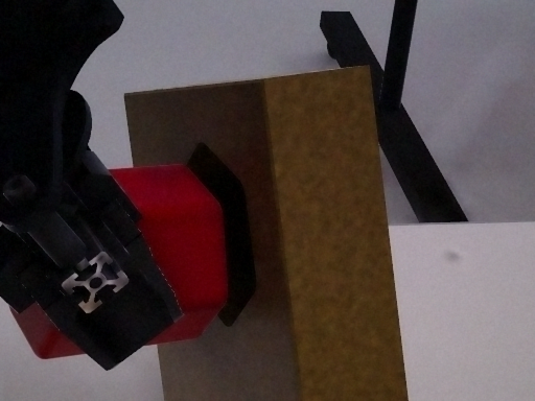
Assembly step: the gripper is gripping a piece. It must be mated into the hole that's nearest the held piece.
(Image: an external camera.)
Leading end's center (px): (194, 250)
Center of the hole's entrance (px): (214, 234)
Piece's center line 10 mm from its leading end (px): (156, 254)
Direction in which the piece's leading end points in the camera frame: [0.88, -0.08, 0.47]
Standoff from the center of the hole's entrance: 5.7 mm
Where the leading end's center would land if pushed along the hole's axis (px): (215, 246)
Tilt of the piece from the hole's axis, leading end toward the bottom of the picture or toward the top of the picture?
Down
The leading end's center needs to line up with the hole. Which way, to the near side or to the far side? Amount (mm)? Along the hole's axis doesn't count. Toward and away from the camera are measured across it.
0.9 mm to the near side
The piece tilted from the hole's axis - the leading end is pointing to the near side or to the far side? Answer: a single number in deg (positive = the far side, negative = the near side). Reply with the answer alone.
2
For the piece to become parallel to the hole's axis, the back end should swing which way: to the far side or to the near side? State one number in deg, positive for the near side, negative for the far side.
-2
